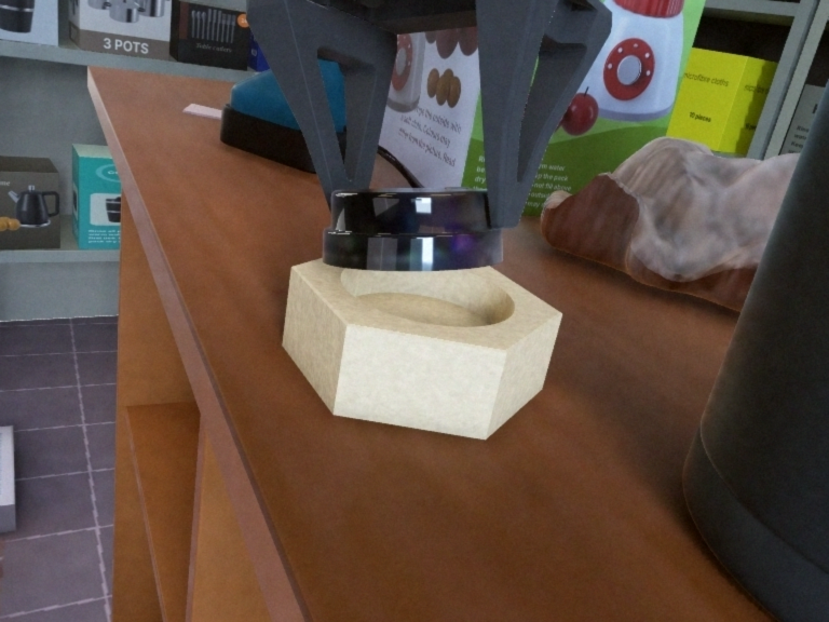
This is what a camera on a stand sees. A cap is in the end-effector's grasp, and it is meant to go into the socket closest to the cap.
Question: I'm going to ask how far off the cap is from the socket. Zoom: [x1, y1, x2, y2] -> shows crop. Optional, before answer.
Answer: [190, 0, 640, 450]
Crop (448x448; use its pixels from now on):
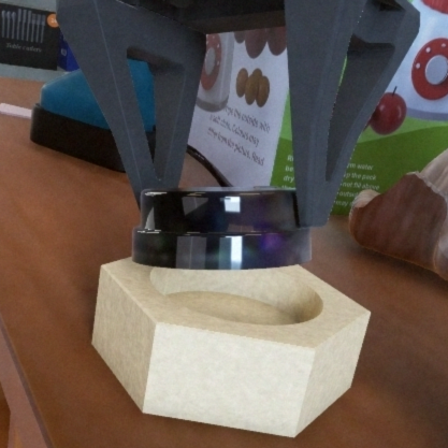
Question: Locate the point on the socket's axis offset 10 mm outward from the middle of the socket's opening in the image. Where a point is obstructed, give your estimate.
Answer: [242, 262]
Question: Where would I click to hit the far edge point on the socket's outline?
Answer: [241, 261]
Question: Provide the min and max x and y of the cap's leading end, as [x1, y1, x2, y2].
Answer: [131, 248, 311, 270]
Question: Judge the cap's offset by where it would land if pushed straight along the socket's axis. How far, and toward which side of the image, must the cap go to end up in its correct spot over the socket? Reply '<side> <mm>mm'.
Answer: right 7.4mm
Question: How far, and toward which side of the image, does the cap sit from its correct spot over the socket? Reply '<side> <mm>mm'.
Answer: left 7.4mm
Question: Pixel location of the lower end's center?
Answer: [221, 257]
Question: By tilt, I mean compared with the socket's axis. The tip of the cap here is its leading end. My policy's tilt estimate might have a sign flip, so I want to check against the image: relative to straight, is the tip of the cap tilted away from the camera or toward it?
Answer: The tip is tilted toward the camera.
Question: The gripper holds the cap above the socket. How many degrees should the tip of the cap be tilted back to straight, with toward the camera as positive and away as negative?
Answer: -10.6°
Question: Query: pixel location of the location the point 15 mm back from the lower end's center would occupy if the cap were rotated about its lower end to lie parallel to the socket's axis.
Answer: [229, 216]
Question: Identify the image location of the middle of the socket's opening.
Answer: [237, 287]
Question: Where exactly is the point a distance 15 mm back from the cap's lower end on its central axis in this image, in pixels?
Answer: [221, 214]
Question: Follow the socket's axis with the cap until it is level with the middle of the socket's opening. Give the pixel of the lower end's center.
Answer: [215, 291]
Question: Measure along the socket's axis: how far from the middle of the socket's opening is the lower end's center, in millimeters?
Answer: 12.6 mm
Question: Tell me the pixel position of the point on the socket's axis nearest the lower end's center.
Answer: [243, 255]
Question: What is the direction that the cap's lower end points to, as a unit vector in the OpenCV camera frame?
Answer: [0.00, 0.98, 0.19]
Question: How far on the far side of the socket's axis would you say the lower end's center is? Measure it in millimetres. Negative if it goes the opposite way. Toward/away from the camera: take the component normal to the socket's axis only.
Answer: -7.7
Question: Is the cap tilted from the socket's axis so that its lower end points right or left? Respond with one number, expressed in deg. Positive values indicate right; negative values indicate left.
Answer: 10.8
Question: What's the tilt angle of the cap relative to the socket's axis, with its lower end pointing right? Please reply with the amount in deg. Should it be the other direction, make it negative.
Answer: 10.8
